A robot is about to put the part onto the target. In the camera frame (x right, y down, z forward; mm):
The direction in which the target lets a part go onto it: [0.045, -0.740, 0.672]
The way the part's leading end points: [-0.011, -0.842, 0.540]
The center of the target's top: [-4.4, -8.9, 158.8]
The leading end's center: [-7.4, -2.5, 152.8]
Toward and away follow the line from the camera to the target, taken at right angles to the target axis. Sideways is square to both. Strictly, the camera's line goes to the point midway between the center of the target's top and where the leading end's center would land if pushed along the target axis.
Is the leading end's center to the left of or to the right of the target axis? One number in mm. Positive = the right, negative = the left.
-3

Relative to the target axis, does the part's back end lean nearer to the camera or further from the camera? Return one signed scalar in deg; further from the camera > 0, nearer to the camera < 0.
9

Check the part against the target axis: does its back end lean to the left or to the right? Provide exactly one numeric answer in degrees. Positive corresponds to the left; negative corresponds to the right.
-4
